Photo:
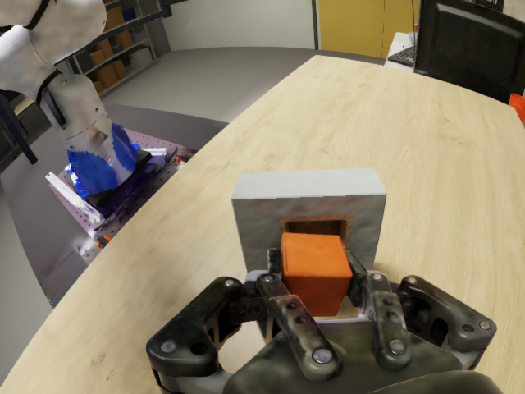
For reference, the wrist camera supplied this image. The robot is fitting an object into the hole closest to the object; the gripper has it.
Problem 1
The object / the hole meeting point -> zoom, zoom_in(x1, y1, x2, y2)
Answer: zoom_in(240, 180, 380, 320)
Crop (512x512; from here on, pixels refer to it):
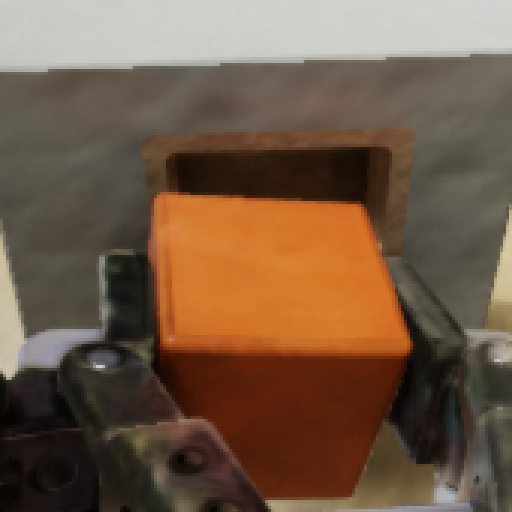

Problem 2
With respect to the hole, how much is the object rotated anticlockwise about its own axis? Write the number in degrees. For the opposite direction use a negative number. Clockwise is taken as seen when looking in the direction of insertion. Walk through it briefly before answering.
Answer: Across its leading end, its midline runs from x=144, y=271 to x=344, y=279
Matched to the hole, that would run from x=144, y=283 to x=346, y=267
So it's rolled about 10° clockwise
So: -10

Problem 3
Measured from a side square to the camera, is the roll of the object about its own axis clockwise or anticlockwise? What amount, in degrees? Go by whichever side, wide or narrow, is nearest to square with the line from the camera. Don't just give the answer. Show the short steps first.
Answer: Across its leading end, its midline runs from x=144, y=271 to x=344, y=279
Square to the camera, that would run from x=145, y=291 to x=346, y=259
So it's rolled about 15° clockwise
So: Clockwise, 15°

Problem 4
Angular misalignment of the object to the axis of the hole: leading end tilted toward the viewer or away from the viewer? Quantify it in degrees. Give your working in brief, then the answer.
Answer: If it were straight, the object would be seen about 45° from end-on
It's seen about 42° from end-on
Its back end leans 45 - 42 = 3° toward the viewer, so its leading end points away from the viewer
So: Away, 3°

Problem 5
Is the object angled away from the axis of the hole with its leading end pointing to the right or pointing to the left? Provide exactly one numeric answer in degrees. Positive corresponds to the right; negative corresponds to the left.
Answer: -5

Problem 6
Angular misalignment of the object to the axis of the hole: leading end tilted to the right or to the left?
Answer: Left

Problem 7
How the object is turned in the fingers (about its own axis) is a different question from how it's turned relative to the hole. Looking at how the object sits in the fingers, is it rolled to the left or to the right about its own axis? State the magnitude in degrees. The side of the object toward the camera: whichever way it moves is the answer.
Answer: Right, 1°

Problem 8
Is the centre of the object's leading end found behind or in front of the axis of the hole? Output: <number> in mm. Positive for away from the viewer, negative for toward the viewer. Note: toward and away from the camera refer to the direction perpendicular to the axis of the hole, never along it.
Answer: 0.0
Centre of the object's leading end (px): x=246, y=276
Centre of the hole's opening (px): x=278, y=235
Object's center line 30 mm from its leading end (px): x=262, y=391
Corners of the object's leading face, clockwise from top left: x=155, y=187, x=367, y=198, x=323, y=350, x=135, y=343
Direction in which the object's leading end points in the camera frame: [0.04, -0.48, 0.88]

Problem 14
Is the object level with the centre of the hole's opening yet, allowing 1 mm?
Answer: No
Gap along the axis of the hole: 11.2 mm
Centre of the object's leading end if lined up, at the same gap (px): x=280, y=274
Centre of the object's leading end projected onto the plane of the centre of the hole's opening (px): x=245, y=236
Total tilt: 6°
